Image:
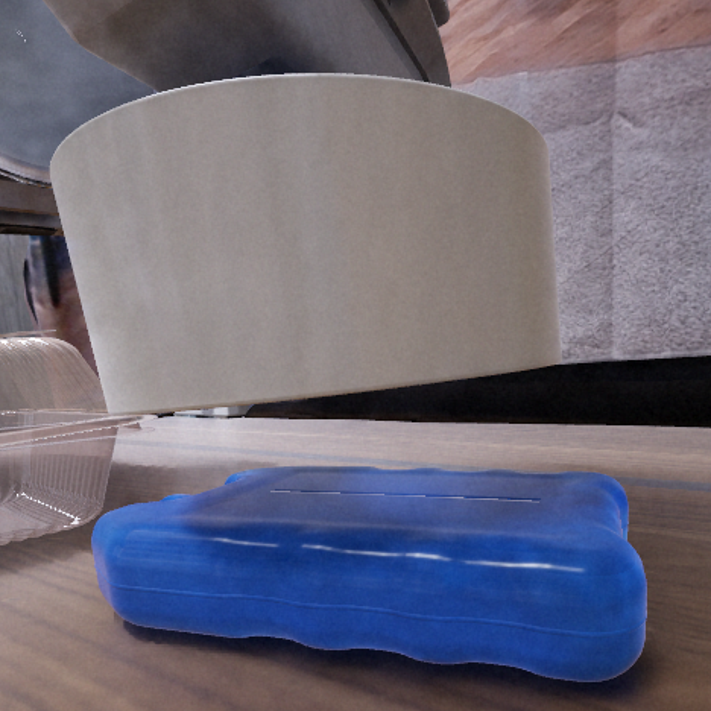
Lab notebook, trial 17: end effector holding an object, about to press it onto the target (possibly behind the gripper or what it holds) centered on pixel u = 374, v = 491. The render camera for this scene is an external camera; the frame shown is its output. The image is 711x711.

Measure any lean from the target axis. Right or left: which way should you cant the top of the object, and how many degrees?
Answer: Right, 4.5 degrees
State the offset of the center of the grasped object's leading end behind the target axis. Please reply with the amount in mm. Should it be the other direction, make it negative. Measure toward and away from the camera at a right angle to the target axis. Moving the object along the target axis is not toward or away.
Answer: 8.4
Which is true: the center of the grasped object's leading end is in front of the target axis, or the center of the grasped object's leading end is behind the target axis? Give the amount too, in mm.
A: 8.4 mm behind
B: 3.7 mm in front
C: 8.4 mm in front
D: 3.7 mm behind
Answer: A
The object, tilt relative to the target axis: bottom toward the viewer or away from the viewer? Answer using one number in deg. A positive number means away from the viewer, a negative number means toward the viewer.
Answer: 0.2
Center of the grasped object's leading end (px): (350, 385)
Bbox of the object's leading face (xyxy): [110, 362, 560, 416]
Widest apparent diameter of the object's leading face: 454 px
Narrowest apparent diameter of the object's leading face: 13 px
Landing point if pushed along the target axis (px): (357, 486)
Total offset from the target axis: 9.5 mm
